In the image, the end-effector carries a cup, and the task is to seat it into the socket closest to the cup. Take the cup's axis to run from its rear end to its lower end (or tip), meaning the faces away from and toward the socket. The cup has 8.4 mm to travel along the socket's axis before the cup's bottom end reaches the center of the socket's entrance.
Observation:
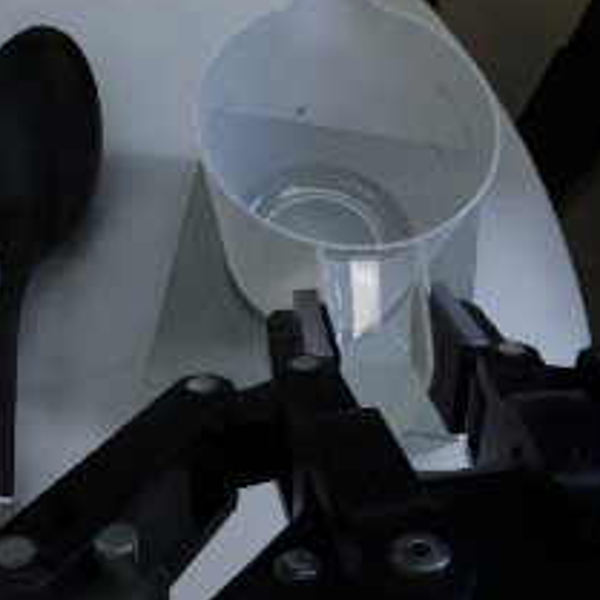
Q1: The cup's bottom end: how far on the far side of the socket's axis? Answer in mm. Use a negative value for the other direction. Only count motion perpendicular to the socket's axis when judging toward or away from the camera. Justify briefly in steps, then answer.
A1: Lower end at [319, 251], socket at [320, 250]
Gap along the axis ≈ 8.4 mm
Pushed straight in, it lands at [318, 259]
Its miss has a component of 9.2 px to the near side
Scale that way ≈ 2.47 px/mm
Offset = 9.2 / 2.47 = 3.7 mm
Answer: -3.7
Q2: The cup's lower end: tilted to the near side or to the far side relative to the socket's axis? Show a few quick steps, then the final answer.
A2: Lower end at [319, 251]
50 mm back along its center line: [335, 178]
If it were straight, that would be at [332, 190]
The difference has a component of 12.1 px to the far side
At about 2.96 px/mm, that's 12.1 / 2.96 = 4.1 mm
Its rear end leans asin(4.1 / 50) = 5° that way, so its lower end points to the near side
Answer: Near side
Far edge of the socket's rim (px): [338, 165]
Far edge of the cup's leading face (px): [334, 180]
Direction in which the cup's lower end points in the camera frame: [0.03, 0.51, 0.86]
